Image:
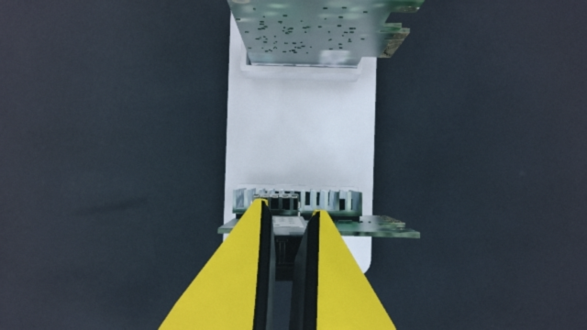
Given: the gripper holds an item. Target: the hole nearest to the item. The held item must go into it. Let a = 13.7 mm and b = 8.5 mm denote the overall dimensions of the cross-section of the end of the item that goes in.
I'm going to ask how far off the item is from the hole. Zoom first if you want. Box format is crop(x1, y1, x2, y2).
crop(210, 180, 330, 300)
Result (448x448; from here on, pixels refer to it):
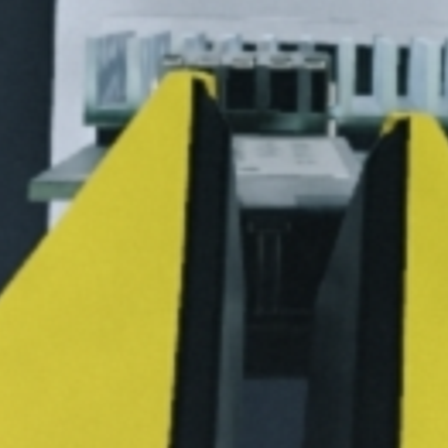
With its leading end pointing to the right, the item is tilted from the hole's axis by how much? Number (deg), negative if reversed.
-2.0
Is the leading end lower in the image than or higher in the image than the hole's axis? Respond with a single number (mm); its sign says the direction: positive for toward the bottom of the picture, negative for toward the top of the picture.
5
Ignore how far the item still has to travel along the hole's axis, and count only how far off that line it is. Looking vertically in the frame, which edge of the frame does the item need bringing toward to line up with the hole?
The top edge
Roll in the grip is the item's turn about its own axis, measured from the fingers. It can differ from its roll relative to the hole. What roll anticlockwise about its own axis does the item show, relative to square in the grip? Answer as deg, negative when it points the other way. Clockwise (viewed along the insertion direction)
4.7
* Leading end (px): [259, 187]
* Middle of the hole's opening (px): [242, 126]
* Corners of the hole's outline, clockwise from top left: [159, 65], [328, 69], [325, 186], [156, 183]
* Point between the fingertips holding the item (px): [290, 176]
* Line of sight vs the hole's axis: 3.5°
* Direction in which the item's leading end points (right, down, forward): [-0.03, 0.01, 1.00]
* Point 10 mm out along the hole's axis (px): [238, 132]
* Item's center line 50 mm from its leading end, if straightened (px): [237, 253]
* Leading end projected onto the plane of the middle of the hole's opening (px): [261, 181]
